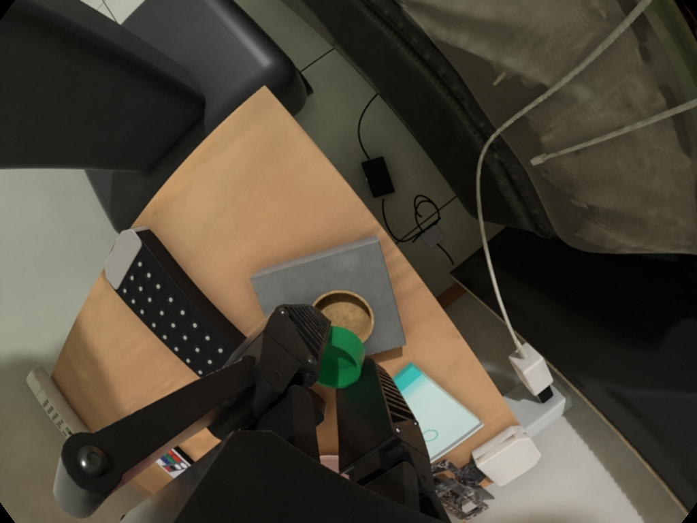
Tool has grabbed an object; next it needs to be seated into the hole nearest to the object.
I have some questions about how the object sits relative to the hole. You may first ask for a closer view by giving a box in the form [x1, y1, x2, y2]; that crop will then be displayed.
[260, 250, 430, 420]
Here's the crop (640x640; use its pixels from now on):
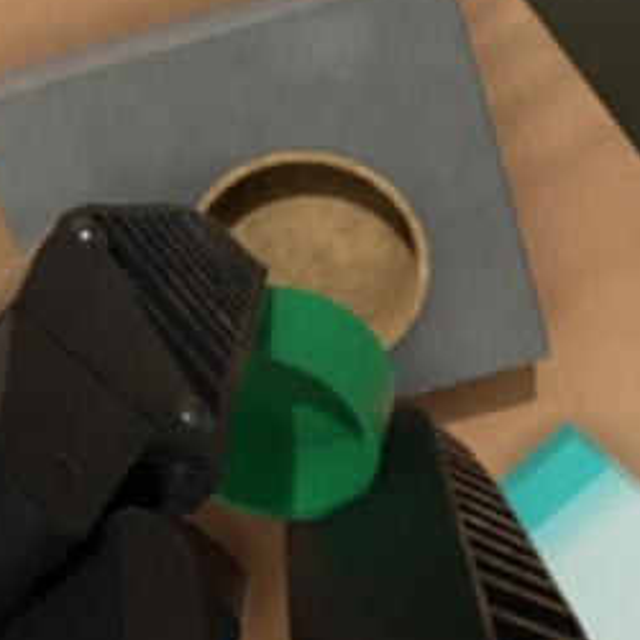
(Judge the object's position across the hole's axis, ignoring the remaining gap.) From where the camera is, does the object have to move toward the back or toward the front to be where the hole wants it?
front
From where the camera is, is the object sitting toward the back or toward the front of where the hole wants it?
back
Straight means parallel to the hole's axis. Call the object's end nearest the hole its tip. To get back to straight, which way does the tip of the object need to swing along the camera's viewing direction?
Away from the camera
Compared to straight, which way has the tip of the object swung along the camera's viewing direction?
Toward the camera
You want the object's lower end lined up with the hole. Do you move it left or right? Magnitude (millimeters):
right, 0.4 mm
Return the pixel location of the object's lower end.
(288, 368)
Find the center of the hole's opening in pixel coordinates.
(304, 269)
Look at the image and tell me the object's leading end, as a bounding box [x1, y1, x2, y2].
[184, 278, 396, 448]
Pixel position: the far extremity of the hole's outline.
(291, 368)
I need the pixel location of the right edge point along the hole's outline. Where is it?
(418, 282)
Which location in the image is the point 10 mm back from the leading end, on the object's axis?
(271, 414)
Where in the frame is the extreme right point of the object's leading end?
(395, 391)
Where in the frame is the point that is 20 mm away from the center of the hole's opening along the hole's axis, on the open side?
(296, 333)
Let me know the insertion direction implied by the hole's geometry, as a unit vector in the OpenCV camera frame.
[0.03, -0.21, 0.98]
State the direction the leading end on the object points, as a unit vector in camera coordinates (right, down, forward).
[0.19, -0.36, 0.91]
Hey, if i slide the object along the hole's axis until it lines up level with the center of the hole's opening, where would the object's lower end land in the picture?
(291, 344)
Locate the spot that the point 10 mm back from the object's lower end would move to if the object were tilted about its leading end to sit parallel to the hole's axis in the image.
(283, 405)
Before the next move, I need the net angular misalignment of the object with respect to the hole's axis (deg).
13°
